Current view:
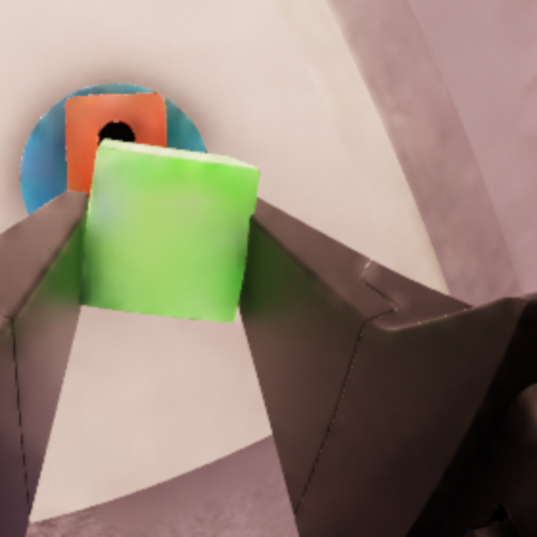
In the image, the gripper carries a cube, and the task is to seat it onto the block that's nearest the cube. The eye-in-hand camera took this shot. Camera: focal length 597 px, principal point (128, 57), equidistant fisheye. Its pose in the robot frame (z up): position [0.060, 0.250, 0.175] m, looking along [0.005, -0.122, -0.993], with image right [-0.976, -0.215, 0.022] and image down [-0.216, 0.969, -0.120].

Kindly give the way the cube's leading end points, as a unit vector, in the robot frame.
[0.00, -0.03, -1.00]
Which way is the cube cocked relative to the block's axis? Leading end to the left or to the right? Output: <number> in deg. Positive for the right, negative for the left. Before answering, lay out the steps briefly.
Leading end at (157, 212)
20 mm back along its center line: (164, 230)
If it were straight, that would be at (166, 227)
The difference has a component of 1.0 px to the left
At about 5.75 px/mm, that's 1.0 / 5.75 = 0.2 mm
Its tail end leans asin(0.2 / 20) = 1° that way, so its leading end points to the right
=> 1
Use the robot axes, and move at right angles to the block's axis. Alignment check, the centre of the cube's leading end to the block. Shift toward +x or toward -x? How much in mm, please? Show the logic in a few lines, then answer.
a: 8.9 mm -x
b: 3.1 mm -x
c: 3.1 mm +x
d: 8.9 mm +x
Move to the right ≈ -8.1 mm, along [-0.98, -0.22, 0.00]
Move toward the bottom of the picture ≈ -4.4 mm, along [-0.22, 0.98, 0.00]
x: -8.1 × -0.98 + -4.4 × -0.22 = 8.9 mm
=> d
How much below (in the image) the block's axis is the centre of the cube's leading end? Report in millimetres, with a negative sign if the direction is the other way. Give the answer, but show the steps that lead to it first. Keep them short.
Leading end at (157, 212), block at (117, 179)
Gap along the axis ≈ 29.8 mm
Pushed straight on, it lands at (149, 196)
Its miss has a component of 17.1 px toward the bottom of the picture
Scale that way ≈ 3.86 px/mm
Offset = 17.1 / 3.86 = 4.4 mm
=> 4.4
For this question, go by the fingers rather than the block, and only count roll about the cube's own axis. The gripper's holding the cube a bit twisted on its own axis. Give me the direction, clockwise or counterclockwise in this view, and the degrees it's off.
Clockwise, 6°
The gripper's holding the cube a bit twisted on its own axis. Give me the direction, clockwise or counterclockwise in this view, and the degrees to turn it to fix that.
Counterclockwise, 6°
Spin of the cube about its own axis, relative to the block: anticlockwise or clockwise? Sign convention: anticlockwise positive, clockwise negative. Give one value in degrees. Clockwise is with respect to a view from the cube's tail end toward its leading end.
-11
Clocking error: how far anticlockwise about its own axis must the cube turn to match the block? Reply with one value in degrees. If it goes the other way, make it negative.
11
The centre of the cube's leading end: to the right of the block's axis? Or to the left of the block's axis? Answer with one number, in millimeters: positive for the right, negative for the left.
8.1
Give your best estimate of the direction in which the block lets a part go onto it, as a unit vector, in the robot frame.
[0.00, 0.00, -1.00]
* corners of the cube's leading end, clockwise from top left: (102, 138), (231, 156), (211, 281), (83, 265)
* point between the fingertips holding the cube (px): (148, 221)
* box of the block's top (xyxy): [63, 91, 172, 264]
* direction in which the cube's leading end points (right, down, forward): [-0.01, 0.09, 1.00]
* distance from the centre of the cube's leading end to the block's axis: 9.2 mm
